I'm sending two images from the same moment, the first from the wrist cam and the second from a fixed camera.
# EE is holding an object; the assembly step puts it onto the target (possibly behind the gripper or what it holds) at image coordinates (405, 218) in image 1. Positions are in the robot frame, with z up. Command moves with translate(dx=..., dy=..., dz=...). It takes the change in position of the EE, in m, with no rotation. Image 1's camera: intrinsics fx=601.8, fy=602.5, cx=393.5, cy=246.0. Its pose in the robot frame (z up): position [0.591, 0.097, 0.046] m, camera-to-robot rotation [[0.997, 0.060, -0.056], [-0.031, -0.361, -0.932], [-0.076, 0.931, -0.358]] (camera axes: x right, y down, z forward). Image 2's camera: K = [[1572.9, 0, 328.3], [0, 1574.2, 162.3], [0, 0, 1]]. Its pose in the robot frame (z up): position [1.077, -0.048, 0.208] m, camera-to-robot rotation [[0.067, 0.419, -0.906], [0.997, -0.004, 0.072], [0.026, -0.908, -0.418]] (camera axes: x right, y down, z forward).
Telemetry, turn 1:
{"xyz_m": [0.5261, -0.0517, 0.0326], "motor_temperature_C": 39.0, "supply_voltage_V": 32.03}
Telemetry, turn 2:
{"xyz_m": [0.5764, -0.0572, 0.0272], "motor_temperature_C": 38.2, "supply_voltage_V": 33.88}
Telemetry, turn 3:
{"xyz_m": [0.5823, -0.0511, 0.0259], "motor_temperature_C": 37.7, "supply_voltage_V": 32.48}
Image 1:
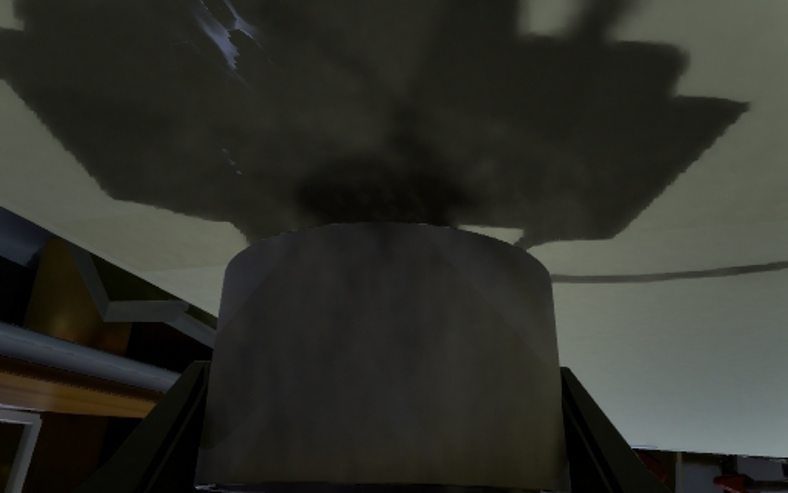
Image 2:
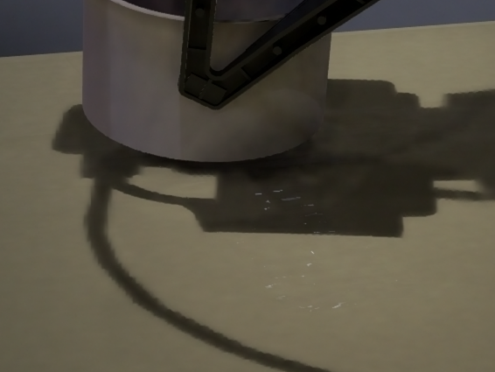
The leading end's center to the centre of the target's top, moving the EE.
translate(dx=0.0033, dy=0.0058, dz=-0.0183)

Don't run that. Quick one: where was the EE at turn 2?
[0.5764, -0.0572, 0.0272]
